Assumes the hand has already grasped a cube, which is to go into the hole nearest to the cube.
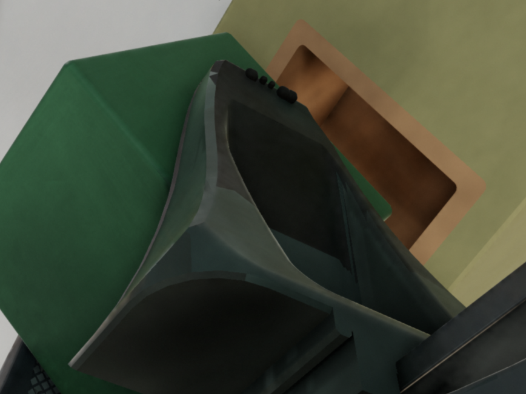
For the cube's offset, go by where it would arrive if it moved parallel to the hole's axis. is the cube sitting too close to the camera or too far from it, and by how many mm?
too far from the camera, 3.8 mm

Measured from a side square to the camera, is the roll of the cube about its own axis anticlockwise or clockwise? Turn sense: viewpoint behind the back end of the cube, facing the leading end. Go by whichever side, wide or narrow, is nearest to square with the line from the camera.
anticlockwise

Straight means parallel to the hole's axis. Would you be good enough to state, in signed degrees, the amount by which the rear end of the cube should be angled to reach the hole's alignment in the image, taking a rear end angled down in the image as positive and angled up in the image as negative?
-14°

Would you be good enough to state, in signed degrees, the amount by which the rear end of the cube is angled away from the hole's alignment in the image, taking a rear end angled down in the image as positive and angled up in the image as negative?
+14°

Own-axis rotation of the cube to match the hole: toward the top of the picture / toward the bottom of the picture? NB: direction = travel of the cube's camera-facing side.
up

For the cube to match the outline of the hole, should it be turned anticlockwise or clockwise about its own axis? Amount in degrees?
10 degrees anticlockwise

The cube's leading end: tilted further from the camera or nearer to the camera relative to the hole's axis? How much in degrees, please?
7 degrees further
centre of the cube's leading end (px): (240, 192)
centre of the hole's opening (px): (311, 196)
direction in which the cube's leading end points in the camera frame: [0.56, -0.18, 0.81]
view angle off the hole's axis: 36 degrees
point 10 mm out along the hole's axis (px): (284, 198)
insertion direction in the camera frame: [0.68, 0.04, 0.73]
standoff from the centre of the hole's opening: 20.5 mm
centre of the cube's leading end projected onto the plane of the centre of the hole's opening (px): (298, 190)
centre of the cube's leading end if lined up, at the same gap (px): (254, 199)
